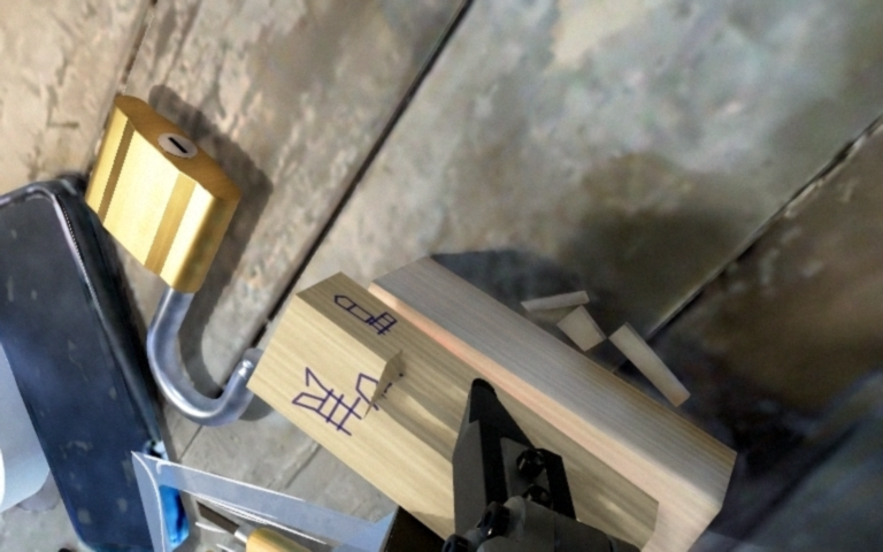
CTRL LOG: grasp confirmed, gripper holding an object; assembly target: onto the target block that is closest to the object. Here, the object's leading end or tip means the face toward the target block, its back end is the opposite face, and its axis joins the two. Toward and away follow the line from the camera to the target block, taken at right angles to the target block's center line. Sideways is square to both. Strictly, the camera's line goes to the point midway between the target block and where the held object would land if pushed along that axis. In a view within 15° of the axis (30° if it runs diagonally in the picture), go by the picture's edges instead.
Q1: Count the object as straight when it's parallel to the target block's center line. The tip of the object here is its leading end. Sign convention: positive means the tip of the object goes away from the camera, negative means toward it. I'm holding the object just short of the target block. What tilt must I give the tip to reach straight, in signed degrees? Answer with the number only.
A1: -9
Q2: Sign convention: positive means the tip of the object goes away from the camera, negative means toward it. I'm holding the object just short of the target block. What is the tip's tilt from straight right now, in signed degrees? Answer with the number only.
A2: 9
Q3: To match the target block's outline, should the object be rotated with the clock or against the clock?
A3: against
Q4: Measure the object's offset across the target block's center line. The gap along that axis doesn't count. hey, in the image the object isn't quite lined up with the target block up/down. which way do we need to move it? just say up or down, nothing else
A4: down
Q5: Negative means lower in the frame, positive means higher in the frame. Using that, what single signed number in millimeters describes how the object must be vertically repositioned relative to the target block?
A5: -9 mm
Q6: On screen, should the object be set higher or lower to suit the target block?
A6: lower
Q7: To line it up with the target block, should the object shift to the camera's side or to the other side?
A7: the camera's side
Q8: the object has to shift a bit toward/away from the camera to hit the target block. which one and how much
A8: toward, 2 mm
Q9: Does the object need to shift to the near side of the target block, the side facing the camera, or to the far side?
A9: near
